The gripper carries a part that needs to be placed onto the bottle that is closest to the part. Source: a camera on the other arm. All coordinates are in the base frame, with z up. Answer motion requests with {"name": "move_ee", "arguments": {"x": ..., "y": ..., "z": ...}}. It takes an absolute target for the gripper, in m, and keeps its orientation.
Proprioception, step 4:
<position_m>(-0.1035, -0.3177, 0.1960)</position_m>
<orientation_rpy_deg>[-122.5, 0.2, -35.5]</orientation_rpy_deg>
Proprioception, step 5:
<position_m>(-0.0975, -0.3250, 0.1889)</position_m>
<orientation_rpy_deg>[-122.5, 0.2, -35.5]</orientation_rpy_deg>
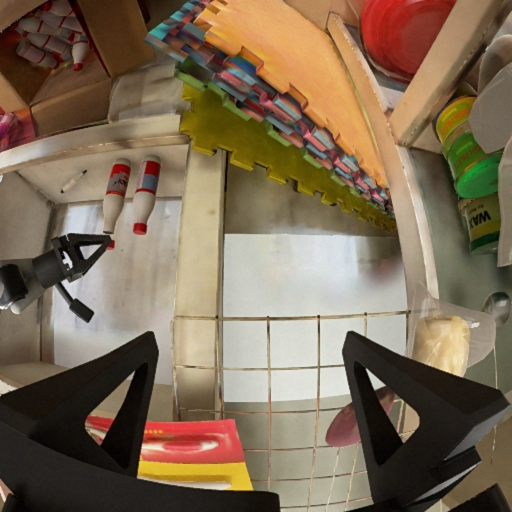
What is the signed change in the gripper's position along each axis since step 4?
(0.0060, -0.0073, -0.0071)
